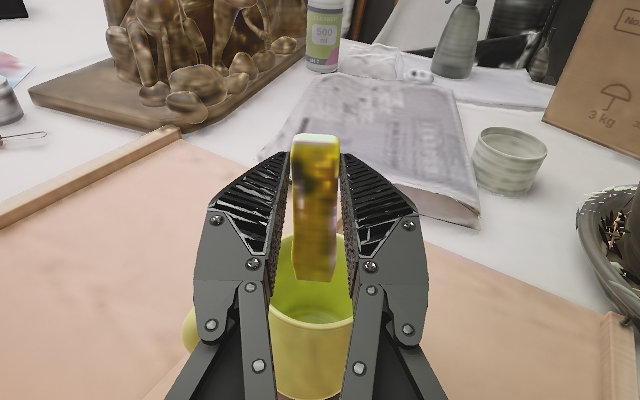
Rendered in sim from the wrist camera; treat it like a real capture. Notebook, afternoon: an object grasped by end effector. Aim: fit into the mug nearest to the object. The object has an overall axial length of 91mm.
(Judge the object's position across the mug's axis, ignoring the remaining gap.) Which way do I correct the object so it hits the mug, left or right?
right
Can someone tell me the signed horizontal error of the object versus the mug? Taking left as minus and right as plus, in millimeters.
-2.0 mm
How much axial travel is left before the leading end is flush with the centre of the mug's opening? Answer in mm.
2.4 mm
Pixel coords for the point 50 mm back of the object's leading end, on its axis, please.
(314, 211)
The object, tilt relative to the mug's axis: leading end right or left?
right
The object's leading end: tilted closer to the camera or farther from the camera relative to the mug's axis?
closer
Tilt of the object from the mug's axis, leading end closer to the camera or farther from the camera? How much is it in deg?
closer, 4°
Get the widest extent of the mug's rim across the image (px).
117 px
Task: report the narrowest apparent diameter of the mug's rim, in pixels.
91 px
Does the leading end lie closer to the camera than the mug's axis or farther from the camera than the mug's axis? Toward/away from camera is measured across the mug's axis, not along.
closer
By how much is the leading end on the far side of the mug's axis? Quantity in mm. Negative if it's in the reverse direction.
-6.4
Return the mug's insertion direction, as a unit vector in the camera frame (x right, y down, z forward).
[-0.07, 0.78, 0.62]
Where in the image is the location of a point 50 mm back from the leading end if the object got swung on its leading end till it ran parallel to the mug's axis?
(319, 215)
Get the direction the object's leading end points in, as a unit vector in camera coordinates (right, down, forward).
[-0.01, 0.82, 0.57]
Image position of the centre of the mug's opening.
(317, 272)
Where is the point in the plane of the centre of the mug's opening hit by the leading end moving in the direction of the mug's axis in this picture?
(313, 279)
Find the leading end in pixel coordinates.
(314, 277)
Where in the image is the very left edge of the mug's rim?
(259, 266)
